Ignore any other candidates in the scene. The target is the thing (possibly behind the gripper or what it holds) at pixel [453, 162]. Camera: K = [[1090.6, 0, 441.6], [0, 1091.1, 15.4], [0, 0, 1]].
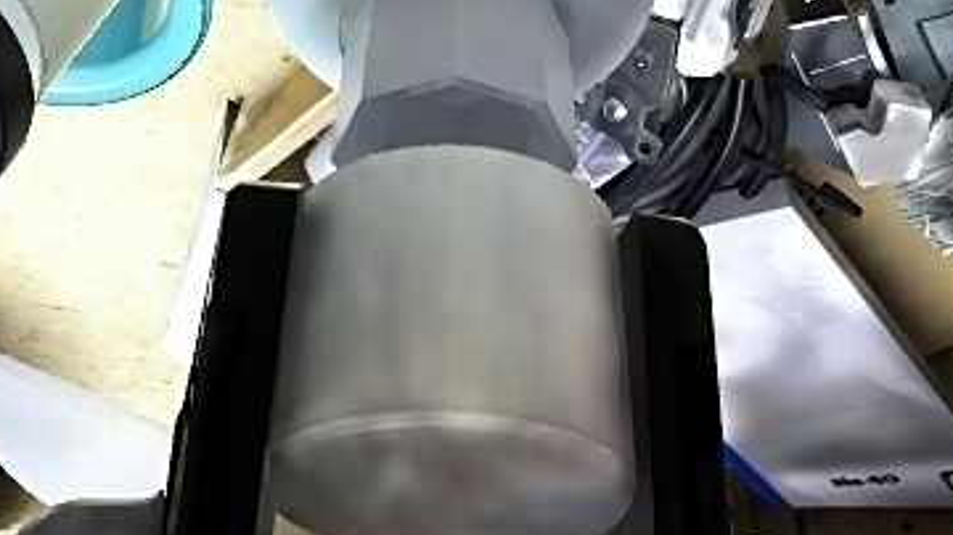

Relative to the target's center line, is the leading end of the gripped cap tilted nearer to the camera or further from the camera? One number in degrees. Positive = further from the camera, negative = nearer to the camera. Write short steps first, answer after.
If it were straight, the gripped cap would be seen about 54° from end-on
It's seen about 59° from end-on
Its rear end leans 59 - 54 = 5° further from the camera, so its leading end points nearer to the camera
Answer: -5
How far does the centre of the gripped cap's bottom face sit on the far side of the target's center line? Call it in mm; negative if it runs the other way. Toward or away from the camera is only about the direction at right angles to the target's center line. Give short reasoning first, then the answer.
Leading end at (454,238), target at (453,162)
Gap along the axis ≈ 11.2 mm
Pushed straight on, it lands at (456,153)
Its miss has a component of 9.4 px nearer to the camera
Scale that way ≈ 6.0 px/mm
Offset = 9.4 / 6.0 = 1.6 mm
Answer: -1.6
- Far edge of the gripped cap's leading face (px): (451,315)
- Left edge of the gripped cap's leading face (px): (293,232)
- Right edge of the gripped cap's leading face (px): (615,244)
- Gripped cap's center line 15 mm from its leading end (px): (449,381)
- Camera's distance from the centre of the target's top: 12.0 cm
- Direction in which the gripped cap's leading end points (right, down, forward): [0.04, -0.73, 0.68]
